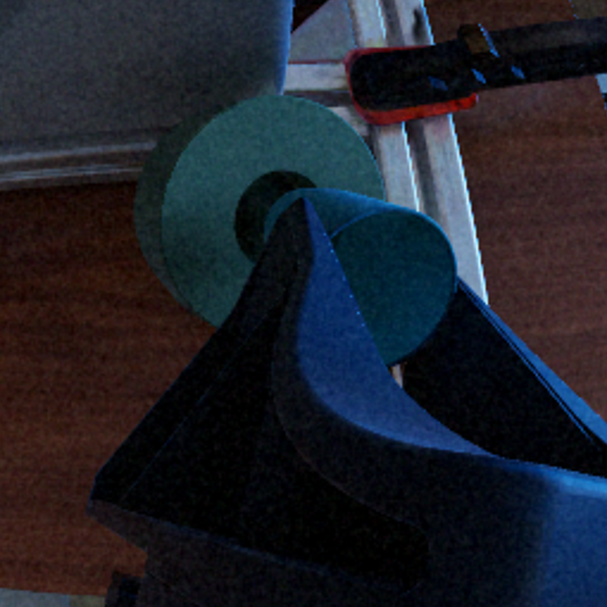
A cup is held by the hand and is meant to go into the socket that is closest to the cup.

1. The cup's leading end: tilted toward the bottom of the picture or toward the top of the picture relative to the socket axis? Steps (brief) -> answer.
Leading end at [302, 227]
50 mm back along its center line: [374, 287]
If it were straight, that would be at [401, 254]
The difference has a component of 39.2 px toward the bottom of the picture
At about 4.43 px/mm, that's 39.2 / 4.43 = 8.8 mm
Its rear end leans asin(8.8 / 50) = 10° that way, so its leading end points toward the top of the picture
Answer: up

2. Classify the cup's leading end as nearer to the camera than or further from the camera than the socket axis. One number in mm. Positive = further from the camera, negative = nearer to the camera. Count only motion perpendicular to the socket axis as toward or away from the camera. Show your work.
Leading end at [302, 227], socket at [282, 221]
Gap along the axis ≈ 13.7 mm
Pushed straight in, it lands at [283, 222]
Its miss has a component of 1.5 px further from the camera
Scale that way ≈ 2.82 px/mm
Offset = 1.5 / 2.82 = 0.5 mm
Answer: +0.5

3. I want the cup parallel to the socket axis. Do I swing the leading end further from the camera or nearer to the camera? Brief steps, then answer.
Leading end at [302, 227]
50 mm back along its center line: [374, 287]
If it were straight, that would be at [401, 254]
The difference has a component of 14.0 px nearer to the camera
At about 3.54 px/mm, that's 14.0 / 3.54 = 4.0 mm
Its rear end leans asin(4.0 / 50) = 5° that way, so its leading end points further from the camera
Answer: nearer
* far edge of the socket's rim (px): [325, 233]
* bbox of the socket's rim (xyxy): [234, 170, 327, 271]
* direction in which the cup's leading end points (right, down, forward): [-0.30, -0.25, 0.92]
